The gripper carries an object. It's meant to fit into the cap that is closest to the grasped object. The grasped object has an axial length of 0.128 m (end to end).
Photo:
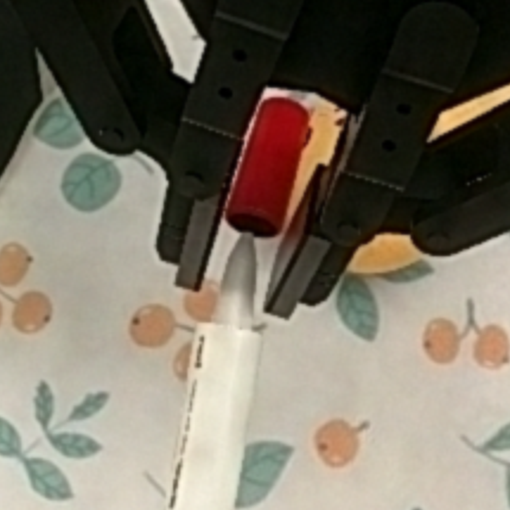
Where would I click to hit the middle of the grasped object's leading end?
[247, 233]

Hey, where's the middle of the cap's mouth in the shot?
[252, 226]

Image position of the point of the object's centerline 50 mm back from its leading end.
[214, 421]

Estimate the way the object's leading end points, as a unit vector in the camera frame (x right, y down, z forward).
[0.17, -0.98, 0.11]

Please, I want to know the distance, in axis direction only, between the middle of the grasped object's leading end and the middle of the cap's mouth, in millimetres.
2.5 mm

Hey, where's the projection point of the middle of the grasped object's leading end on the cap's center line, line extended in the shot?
[250, 234]

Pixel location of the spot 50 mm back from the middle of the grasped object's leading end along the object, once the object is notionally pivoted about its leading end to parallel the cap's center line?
[195, 414]

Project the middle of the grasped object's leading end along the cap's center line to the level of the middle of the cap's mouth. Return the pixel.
[249, 224]

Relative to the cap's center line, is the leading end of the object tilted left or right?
Left

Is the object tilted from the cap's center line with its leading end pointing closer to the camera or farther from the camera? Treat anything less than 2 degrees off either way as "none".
Closer

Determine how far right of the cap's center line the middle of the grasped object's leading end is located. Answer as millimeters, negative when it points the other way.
-0.8
